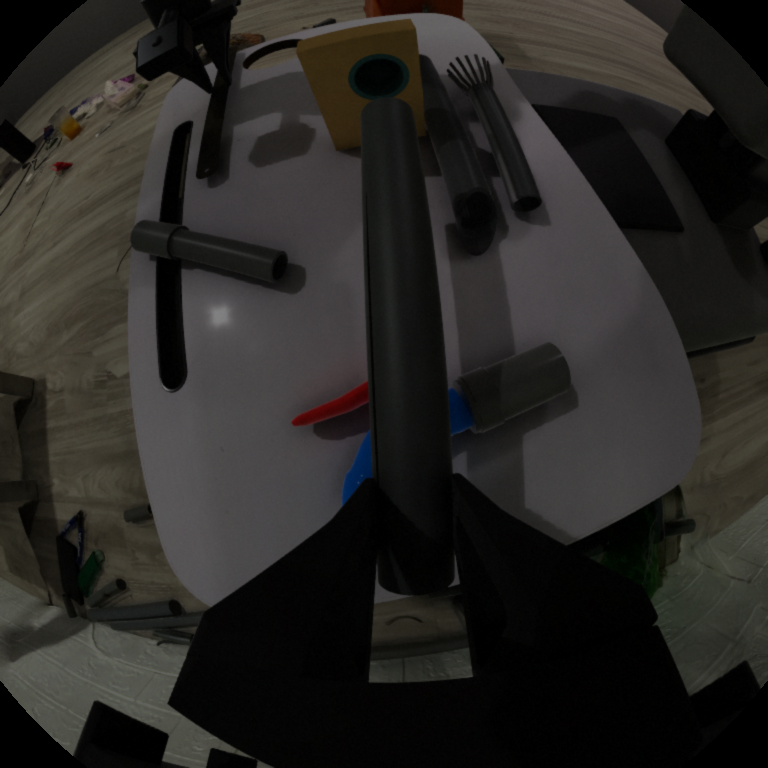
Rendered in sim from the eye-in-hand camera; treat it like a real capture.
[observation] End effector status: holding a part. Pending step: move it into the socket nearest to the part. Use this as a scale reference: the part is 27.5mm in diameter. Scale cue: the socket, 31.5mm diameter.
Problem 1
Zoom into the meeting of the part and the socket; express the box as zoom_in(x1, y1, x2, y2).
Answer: zoom_in(210, 0, 550, 340)
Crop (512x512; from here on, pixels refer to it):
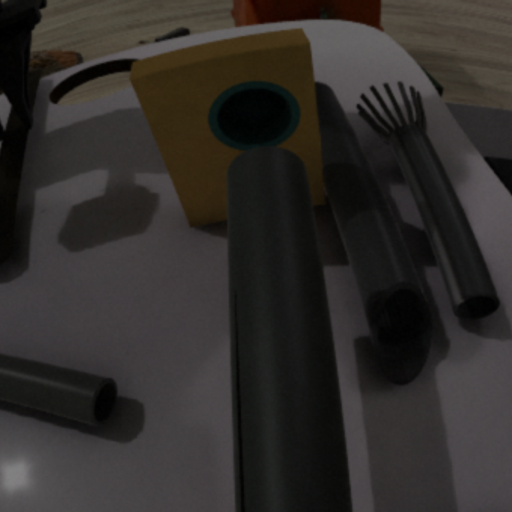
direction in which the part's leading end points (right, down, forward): [-0.05, -0.99, 0.13]
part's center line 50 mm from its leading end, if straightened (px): (286, 271)
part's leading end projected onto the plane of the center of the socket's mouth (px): (250, 104)
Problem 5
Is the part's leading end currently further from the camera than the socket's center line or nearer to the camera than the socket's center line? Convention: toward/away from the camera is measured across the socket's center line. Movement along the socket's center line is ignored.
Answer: nearer
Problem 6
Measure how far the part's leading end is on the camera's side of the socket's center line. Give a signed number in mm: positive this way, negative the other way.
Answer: 7.6
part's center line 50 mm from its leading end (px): (275, 273)
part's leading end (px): (266, 175)
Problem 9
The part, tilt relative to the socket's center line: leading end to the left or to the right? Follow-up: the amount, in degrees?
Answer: right, 3.5 degrees
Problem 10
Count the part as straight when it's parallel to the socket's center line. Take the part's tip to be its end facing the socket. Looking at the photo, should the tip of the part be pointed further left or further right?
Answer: It should be pointed further left.
